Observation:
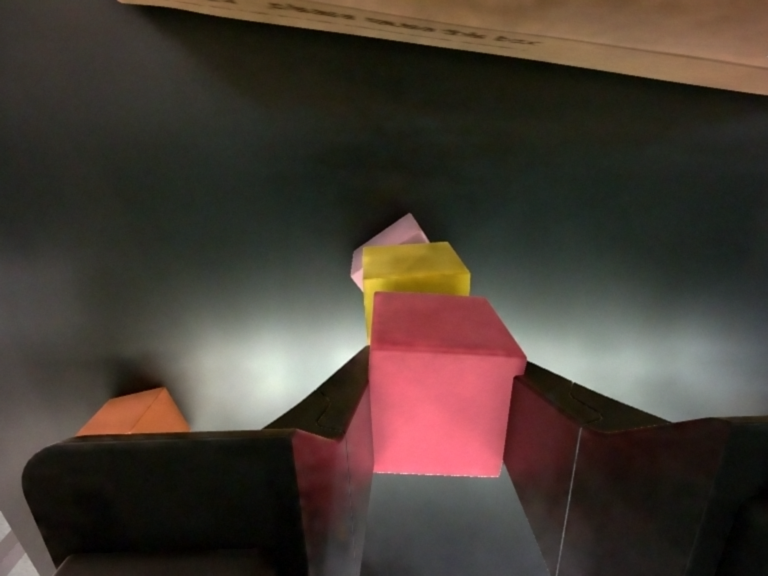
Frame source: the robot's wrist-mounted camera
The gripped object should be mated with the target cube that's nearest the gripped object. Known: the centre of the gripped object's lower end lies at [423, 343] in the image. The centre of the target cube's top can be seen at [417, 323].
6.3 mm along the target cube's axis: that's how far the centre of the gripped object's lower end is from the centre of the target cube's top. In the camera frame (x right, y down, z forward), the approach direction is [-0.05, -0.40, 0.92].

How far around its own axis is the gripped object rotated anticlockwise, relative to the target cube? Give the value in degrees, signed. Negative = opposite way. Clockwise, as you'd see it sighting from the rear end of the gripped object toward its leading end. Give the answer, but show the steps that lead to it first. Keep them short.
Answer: Across its leading end, its midline runs from [369, 340] to [477, 346]
Matched to the target cube, that would run from [369, 346] to [478, 341]
So it's rolled about 7° clockwise
Answer: -7

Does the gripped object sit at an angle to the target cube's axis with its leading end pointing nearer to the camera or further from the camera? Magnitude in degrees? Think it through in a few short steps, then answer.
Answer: If it were straight, the gripped object would be seen about 34° from end-on
It's seen about 31° from end-on
Its rear end leans 34 - 31 = 3° nearer to the camera, so its leading end points further from the camera
Answer: further, 3 degrees

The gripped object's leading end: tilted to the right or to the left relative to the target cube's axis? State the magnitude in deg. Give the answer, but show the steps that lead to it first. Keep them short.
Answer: Leading end at [423, 343]
30 mm back along its center line: [436, 405]
If it were straight, that would be at [441, 408]
The difference has a component of 3.8 px to the left
At about 4.02 px/mm, that's 3.8 / 4.02 = 0.9 mm
Its rear end leans asin(0.9 / 30) = 2° that way, so its leading end points to the right
Answer: right, 2 degrees

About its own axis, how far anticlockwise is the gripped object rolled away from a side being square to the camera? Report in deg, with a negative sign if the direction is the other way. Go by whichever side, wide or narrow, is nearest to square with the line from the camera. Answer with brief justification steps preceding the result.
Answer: Across its leading end, its midline runs from [369, 340] to [477, 346]
Square to the camera, that would run from [371, 354] to [477, 333]
So it's rolled about 17° clockwise
Answer: -17

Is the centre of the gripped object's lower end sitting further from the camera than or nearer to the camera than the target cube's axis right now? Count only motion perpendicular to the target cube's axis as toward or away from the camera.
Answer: further

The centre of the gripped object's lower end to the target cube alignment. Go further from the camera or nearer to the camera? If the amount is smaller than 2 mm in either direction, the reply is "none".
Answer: nearer
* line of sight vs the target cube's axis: 30 degrees
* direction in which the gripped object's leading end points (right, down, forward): [0.00, -0.36, 0.93]
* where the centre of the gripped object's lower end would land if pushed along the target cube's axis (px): [421, 333]
